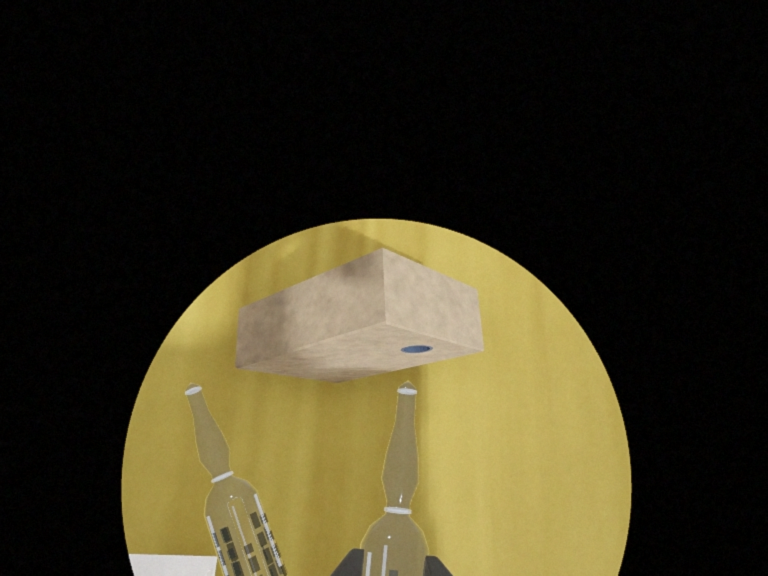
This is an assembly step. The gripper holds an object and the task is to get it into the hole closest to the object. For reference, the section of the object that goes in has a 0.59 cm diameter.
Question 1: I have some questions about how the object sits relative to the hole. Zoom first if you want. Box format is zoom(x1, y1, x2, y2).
zoom(310, 290, 500, 480)
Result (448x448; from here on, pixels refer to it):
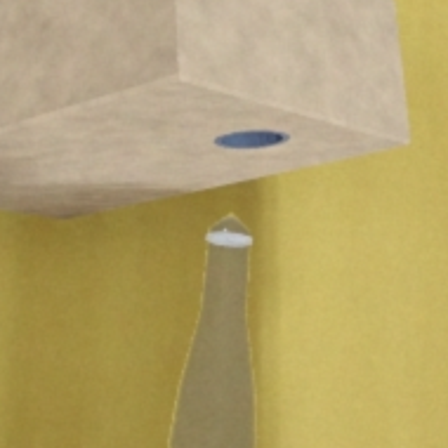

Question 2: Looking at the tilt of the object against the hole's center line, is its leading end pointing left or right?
Right

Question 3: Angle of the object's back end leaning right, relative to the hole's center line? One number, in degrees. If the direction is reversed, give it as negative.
-8

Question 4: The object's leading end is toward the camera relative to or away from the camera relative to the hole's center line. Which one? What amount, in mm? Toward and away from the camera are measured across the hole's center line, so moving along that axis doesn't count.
0 mm

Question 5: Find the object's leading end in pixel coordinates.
[231, 212]

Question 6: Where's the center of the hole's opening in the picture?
[252, 139]

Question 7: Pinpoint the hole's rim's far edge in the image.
[252, 147]

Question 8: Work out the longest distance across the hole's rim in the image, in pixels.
62 px

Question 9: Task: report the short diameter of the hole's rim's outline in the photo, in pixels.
15 px

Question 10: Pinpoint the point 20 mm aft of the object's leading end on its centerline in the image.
[216, 398]

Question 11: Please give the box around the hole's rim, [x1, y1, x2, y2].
[220, 132, 283, 147]

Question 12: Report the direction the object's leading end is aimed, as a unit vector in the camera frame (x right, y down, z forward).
[0.09, -0.94, 0.33]

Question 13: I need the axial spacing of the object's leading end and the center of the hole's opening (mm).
8 mm

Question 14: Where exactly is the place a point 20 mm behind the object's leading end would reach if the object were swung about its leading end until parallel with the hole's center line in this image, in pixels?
[242, 399]

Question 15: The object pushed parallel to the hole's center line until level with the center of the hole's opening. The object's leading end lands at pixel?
[227, 141]
